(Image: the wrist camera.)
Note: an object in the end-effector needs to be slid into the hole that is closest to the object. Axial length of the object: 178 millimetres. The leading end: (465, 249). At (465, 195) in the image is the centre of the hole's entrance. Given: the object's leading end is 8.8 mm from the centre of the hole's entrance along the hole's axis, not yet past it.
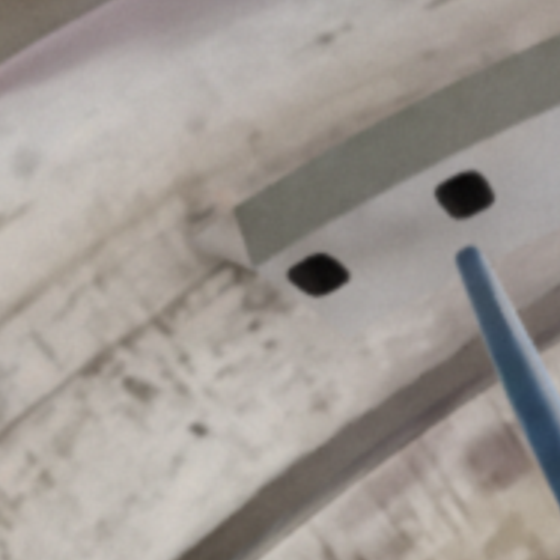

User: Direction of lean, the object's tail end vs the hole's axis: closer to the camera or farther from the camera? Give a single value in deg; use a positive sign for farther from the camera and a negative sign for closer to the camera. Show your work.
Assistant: If it were straight, the object would be seen about 59° from end-on
It's seen about 47° from end-on
Its tail end leans 59 - 47 = 12° closer to the camera, so its leading end points farther from the camera
=> -12
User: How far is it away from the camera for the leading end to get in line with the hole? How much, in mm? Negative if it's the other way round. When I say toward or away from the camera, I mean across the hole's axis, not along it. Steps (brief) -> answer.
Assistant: Leading end at (465, 249), hole at (465, 195)
Gap along the axis ≈ 8.8 mm
Pushed straight in, it lands at (451, 217)
Its miss has a component of 15.0 px farther from the camera
Scale that way ≈ 2.55 px/mm
Offset = 15.0 / 2.55 = 5.9 mm
=> -5.9
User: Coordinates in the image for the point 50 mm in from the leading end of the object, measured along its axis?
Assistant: (551, 434)
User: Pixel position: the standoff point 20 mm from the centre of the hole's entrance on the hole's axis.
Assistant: (499, 271)
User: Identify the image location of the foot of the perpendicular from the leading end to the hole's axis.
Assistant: (479, 227)
